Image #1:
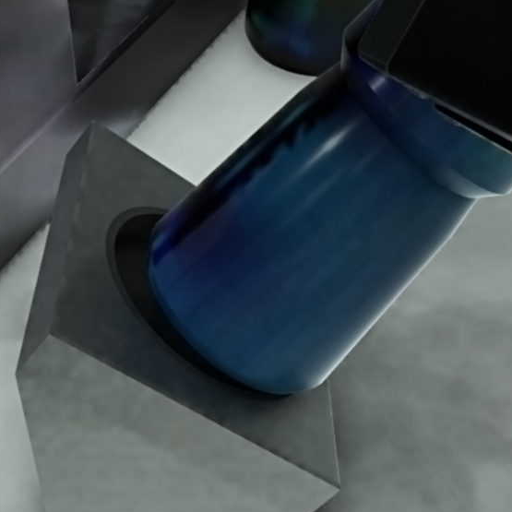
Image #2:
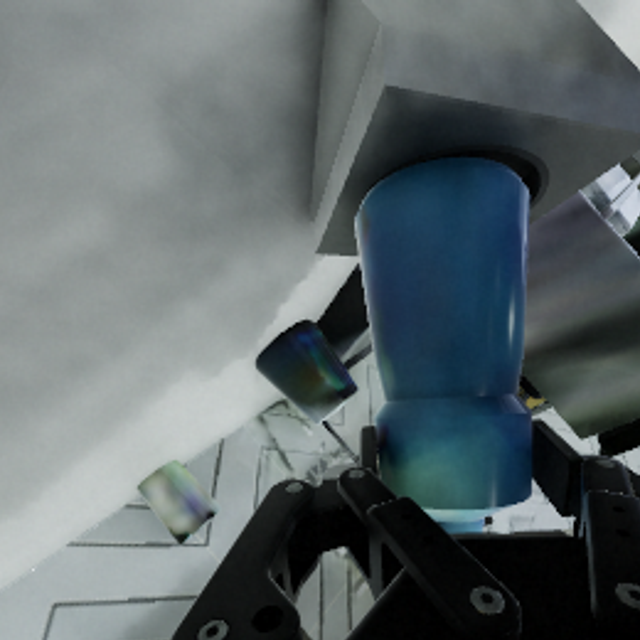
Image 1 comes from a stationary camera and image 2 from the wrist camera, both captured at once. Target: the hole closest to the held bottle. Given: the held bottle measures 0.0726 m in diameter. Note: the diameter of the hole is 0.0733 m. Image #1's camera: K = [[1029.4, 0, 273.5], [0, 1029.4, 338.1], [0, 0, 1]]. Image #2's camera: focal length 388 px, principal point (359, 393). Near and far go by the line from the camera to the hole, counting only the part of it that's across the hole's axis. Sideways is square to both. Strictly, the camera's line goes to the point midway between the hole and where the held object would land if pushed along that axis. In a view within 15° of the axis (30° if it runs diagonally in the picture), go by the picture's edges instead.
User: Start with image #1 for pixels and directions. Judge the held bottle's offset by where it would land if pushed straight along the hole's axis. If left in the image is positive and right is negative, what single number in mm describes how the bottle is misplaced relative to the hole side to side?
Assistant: -7.3 mm
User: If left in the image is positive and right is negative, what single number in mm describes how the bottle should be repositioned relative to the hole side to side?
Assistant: +7.3 mm
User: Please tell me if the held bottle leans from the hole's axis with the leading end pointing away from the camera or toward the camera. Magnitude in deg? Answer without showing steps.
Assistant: toward, 1°
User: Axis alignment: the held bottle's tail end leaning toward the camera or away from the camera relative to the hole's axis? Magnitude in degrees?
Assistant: away, 1°
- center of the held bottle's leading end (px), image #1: (233, 310)
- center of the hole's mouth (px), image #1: (211, 299)
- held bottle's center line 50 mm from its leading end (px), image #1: (336, 204)
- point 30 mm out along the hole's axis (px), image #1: (270, 238)
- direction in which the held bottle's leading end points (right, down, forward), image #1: [-0.63, 0.61, 0.47]
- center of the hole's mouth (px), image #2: (450, 205)
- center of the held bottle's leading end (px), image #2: (437, 206)
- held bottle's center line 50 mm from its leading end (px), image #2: (444, 321)
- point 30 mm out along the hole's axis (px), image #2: (454, 272)
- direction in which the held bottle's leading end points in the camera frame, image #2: [-0.05, -1.00, 0.03]
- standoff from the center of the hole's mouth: 2.1 mm
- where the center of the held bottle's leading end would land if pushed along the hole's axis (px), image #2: (437, 201)
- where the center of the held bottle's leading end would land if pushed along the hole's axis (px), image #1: (229, 314)
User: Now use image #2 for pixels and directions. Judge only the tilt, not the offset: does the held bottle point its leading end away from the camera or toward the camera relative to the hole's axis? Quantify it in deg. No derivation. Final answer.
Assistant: 0°
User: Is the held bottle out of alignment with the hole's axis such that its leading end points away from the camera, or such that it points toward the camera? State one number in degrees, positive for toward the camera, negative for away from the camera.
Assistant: 0
